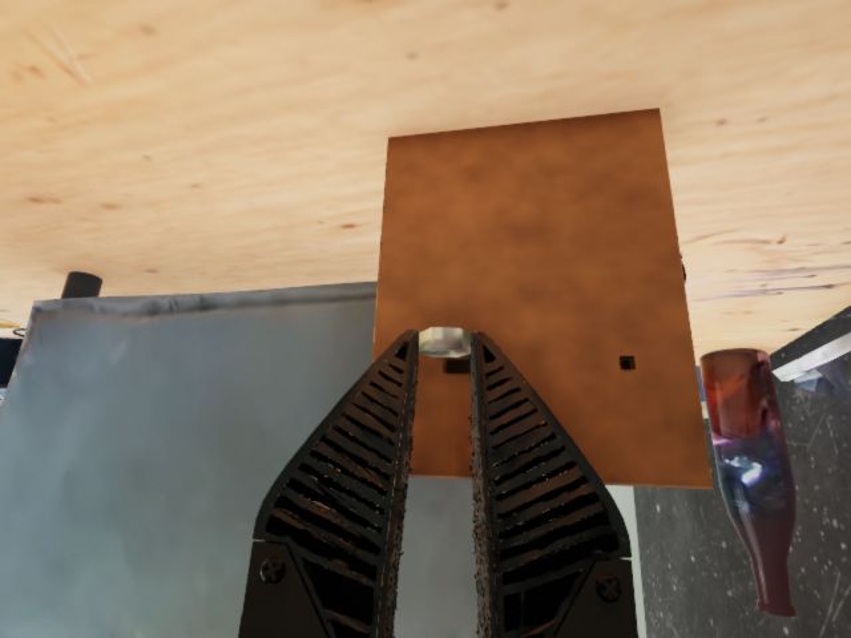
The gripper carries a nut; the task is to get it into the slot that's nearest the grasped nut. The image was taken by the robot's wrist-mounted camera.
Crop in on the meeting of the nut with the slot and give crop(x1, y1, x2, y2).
crop(400, 290, 540, 430)
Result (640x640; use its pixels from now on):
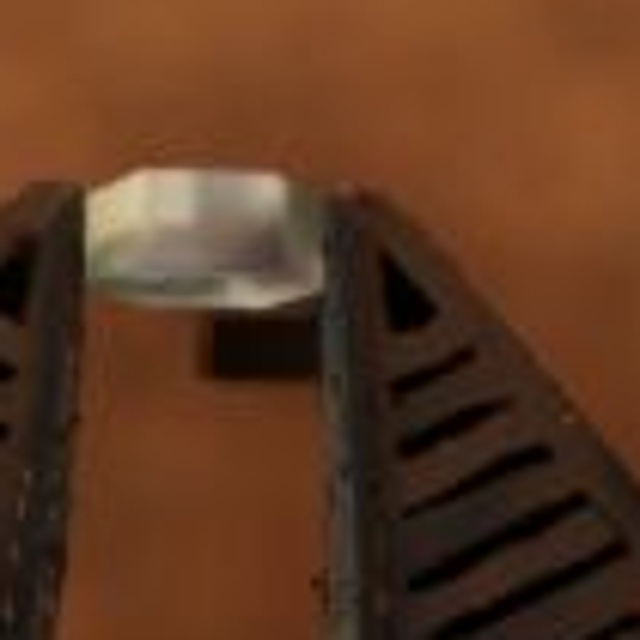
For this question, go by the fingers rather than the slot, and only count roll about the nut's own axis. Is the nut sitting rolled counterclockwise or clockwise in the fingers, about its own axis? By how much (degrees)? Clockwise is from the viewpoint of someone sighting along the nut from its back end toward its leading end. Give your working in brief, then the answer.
Across its leading end, its midline runs from (130, 262) to (274, 266)
Square in the fingers, that would run from (130, 261) to (274, 267)
So it's rolled about 1° counterclockwise
So: 1° counterclockwise
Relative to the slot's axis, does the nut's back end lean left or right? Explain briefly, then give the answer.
Leading end at (202, 264)
10 mm back along its center line: (206, 223)
If it were straight, that would be at (171, 217)
The difference has a component of 34.7 px right
At about 18.71 px/mm, that's 34.7 / 18.71 = 1.9 mm
Its back end leans asin(1.9 / 10) = 11° that way, so its leading end points left
So: Right
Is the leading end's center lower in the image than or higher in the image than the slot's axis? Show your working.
Leading end at (202, 264), slot at (293, 337)
Gap along the axis ≈ 34.9 mm
Pushed straight in, it lands at (281, 384)
Its miss has a component of 46.5 px down in the image
Scale that way ≈ 13.47 px/mm
Offset = 46.5 / 13.47 = 3.5 mm
So: Lower
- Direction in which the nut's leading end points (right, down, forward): [0.02, 0.28, 0.96]
